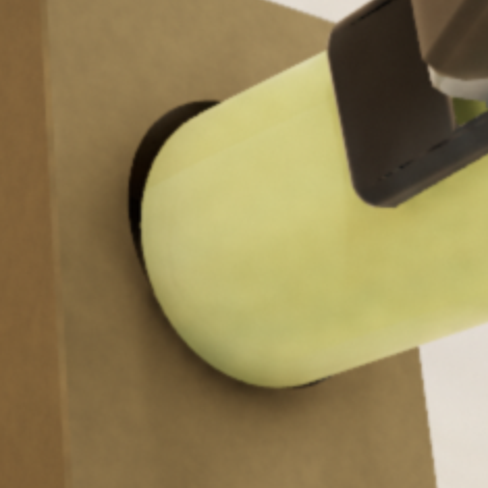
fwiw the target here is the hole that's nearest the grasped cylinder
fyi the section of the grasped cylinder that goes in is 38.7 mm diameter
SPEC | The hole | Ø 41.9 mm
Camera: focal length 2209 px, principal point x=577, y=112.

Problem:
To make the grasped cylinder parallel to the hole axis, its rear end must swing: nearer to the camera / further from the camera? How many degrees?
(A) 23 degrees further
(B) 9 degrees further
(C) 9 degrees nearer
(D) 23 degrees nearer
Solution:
B

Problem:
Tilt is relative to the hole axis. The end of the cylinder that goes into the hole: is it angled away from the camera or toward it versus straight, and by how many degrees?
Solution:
Away from the camera, 9°

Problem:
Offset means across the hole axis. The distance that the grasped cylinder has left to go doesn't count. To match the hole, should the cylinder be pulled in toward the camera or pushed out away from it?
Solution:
Pushed out
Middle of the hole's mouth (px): x=253, y=241
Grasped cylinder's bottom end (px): x=261, y=245
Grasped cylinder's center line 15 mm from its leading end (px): x=327, y=215
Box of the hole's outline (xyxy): [128, 101, 370, 388]
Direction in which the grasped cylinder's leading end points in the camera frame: [-0.66, 0.29, 0.69]
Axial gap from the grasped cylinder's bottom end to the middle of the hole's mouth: 4.3 mm
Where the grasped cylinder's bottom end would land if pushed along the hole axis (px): x=241, y=257
